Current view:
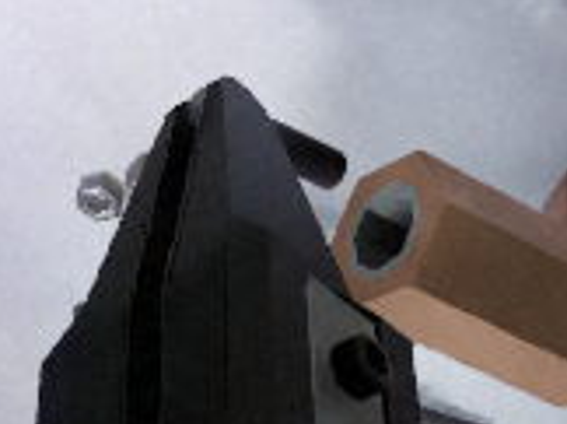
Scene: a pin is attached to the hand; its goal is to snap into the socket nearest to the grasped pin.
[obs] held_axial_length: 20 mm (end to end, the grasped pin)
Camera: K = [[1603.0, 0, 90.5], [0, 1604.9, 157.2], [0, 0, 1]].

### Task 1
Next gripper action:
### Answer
Swing the pin's rear end 4° away from the viewer, pivoting on its leading end. Shift the pin 3.4 mm toward the bottom of the picture and 3.4 mm toward the viewer. Then push it straight in.
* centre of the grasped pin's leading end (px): (334,171)
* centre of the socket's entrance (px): (383,229)
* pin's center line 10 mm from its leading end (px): (267,139)
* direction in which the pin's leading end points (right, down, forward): [0.80, 0.35, 0.50]

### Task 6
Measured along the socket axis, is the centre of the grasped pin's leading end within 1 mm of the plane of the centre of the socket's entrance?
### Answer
no
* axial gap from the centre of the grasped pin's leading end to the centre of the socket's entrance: 7.1 mm
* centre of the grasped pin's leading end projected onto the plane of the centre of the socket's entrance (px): (381,194)
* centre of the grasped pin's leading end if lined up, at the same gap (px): (335,206)
